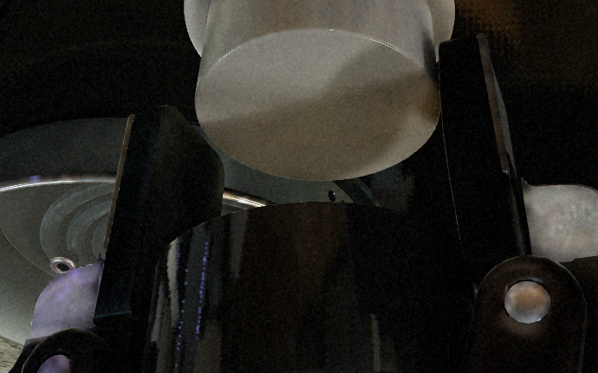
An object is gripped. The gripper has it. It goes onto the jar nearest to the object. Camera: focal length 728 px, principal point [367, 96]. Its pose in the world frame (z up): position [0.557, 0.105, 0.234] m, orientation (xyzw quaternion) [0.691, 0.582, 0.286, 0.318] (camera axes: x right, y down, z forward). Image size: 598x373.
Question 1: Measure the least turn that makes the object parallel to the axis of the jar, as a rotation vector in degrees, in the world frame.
[1, -1, 0]
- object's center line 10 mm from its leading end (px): [315, 349]
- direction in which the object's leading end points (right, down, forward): [-0.04, -0.78, 0.62]

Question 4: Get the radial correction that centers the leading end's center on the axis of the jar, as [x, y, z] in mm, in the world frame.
[-6.6, 1.4, 0.0]
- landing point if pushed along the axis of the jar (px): [318, 140]

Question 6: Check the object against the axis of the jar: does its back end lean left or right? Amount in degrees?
right, 1.1°

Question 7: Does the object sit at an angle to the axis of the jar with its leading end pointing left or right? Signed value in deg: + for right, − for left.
-1.1

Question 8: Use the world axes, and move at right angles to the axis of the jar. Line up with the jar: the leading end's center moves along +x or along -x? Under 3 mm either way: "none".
-x
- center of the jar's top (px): [318, 115]
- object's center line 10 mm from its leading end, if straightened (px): [314, 349]

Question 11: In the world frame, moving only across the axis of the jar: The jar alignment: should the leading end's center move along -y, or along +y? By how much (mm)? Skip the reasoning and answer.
+y, 1 mm

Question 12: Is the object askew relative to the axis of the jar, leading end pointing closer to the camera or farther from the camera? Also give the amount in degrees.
closer, 0.6°

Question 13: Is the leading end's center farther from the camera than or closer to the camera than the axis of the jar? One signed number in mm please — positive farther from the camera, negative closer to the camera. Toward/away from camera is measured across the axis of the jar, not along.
7

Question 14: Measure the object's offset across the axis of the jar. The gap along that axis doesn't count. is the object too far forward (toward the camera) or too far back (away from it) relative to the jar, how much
too far back, 7 mm

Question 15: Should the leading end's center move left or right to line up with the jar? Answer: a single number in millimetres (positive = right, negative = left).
0
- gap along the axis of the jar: 25 mm
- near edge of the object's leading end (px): [317, 200]
